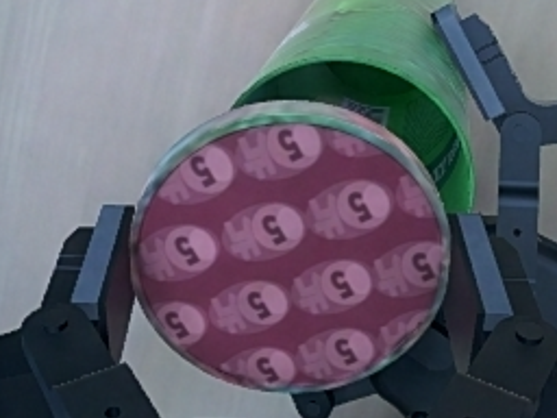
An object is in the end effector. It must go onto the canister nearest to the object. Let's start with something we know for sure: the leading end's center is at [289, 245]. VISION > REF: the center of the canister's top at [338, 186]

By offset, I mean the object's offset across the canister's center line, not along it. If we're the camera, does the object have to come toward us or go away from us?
toward us
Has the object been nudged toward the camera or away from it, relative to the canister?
Away from it
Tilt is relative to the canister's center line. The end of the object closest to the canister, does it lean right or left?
It leans left.
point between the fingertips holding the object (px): [289, 241]
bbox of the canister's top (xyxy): [209, 55, 475, 306]
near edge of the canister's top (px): [384, 62]
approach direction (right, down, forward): [0.19, -0.31, 0.93]
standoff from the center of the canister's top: 25.6 mm
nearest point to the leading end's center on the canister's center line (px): [325, 226]
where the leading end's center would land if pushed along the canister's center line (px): [305, 204]
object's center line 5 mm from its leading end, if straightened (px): [285, 254]
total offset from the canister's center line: 9.8 mm
